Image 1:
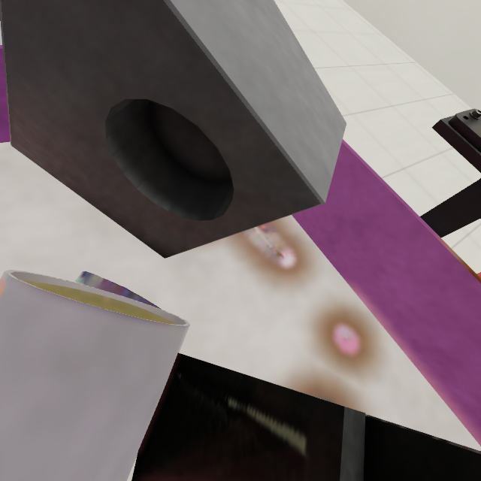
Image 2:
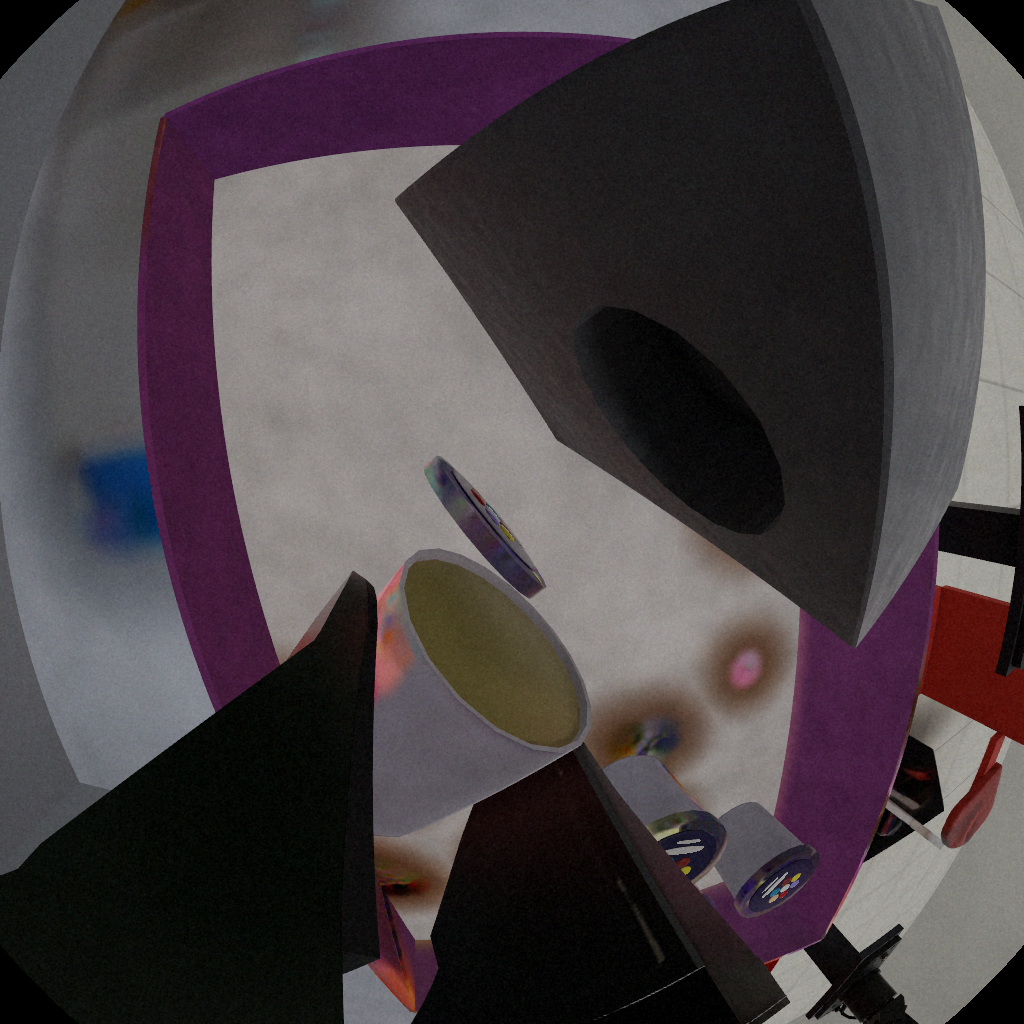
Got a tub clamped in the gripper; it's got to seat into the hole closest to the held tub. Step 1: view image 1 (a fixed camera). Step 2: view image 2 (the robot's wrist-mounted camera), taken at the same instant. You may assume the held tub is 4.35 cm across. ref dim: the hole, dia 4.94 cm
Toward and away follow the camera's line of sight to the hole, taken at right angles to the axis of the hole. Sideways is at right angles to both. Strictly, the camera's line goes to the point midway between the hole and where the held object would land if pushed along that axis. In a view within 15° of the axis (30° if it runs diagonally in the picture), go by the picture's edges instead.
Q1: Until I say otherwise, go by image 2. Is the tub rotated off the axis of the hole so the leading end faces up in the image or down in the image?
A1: Up

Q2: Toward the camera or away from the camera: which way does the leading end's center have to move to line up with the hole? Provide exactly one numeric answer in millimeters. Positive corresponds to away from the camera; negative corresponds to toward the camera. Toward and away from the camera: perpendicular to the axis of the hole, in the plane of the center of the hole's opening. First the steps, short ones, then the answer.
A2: Image 2: leading end at (504, 642), hole at (669, 428)
Image 1: leading end at (110, 298), hole at (169, 172)
Let g be the gap along the axis, d the offset away from image 2's camera, and s the offset downward in image 2
s ≈ 8.7 mm
In image 2 it looks 43.4 mm out along the axis: 0.91 g + 0.4 d - 0.02 s = 43.4
In image 1 it looks 9.0 mm across the axis (right is positive): 0.68 d + 0.74 s = 9.0
Solving: g = 46.2 mm, d = 3.8 mm
Answer: -3.8

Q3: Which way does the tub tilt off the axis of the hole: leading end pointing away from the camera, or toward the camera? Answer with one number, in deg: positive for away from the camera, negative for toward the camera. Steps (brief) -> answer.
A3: If it were straight, the tub would be seen about 99° from end-on
It's seen about 116° from end-on
Its back end leans 116 - 99 = 17° away from the camera, so its leading end points toward the camera
Answer: -17
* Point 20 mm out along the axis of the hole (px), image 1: (136, 211)
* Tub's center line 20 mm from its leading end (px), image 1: (73, 380)
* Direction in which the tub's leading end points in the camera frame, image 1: [0.30, -0.91, 0.27]
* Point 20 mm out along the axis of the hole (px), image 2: (587, 502)
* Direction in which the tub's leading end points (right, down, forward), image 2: [0.67, -0.69, -0.25]
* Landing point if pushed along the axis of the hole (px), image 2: (696, 470)
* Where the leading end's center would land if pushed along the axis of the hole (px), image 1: (192, 186)
